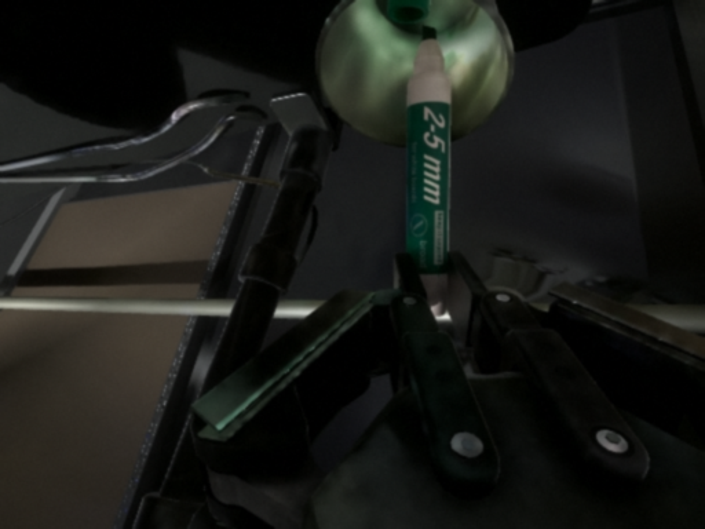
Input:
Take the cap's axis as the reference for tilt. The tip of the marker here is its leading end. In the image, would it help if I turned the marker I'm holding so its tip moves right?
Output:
Yes
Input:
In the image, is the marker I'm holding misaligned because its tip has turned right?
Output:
No
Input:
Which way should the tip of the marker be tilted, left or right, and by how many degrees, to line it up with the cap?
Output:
Right, 3 degrees
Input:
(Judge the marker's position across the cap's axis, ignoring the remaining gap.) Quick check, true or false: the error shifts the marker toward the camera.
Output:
True
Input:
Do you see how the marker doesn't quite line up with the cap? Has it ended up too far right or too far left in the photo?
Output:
It's ended up too far right.
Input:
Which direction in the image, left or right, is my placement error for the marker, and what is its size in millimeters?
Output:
Right, 7.9 mm
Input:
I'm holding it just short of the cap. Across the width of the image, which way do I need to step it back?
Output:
To the left.
